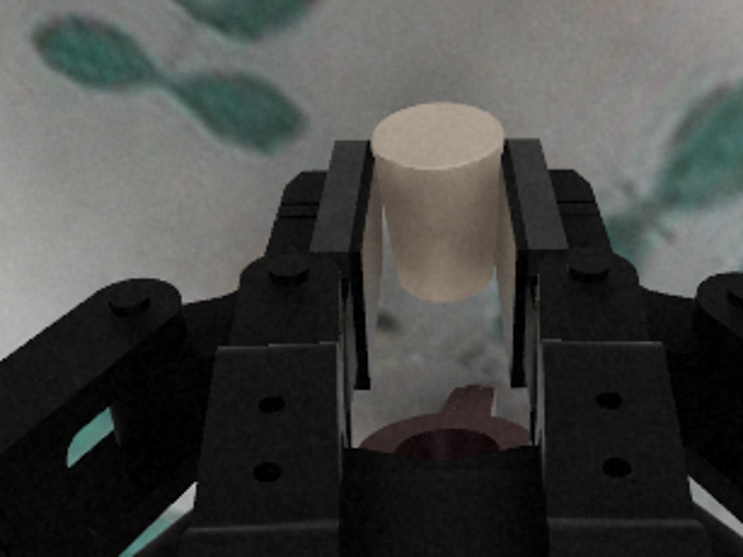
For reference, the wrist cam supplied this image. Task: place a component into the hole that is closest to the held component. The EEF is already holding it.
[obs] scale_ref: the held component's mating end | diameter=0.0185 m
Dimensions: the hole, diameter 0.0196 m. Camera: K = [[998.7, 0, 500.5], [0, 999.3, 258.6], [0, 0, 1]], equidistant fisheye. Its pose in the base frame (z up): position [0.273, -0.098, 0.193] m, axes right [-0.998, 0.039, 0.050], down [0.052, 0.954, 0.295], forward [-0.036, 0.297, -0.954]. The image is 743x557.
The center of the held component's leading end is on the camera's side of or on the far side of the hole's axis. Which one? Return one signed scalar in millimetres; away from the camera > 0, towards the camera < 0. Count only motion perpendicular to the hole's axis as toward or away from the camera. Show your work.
Leading end at (445, 273), hole at (446, 452)
Gap along the axis ≈ 35.9 mm
Pushed straight in, it lands at (457, 464)
Its miss has a component of 11.9 px towards the camera
Scale that way ≈ 2.63 px/mm
Offset = 11.9 / 2.63 = 4.5 mm
=> -4.5
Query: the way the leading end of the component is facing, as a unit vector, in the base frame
[0.00, 0.94, -0.34]
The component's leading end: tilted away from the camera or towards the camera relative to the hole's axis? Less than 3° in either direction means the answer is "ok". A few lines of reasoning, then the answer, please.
If it were straight, the component would be seen about 72° from end-on
It's seen about 52° from end-on
Its rear end leans 72 - 52 = 20° towards the camera, so its leading end points away from the camera
=> Away
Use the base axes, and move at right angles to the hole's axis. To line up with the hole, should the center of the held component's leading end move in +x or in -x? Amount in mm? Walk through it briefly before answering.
Move right ≈ -1.9 mm, along [-1.00, 0.00, -0.03]
Move away from the camera ≈ 4.5 mm, along [0.03, 0.00, -1.00]
x: -1.9 × -1.0 + 4.5 × 0.03 = 2.0 mm
=> +x, 2.0 mm
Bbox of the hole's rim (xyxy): [393, 428, 499, 479]
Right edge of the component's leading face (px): (494, 270)
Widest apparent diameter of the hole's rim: 107 px
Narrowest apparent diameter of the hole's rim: 50 px
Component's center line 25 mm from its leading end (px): (437, 143)
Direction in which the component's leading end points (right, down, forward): [0.02, 0.79, 0.61]
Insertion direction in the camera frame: [0.04, 0.95, 0.30]
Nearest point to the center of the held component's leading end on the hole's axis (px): (434, 265)
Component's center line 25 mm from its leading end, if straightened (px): (437, 123)
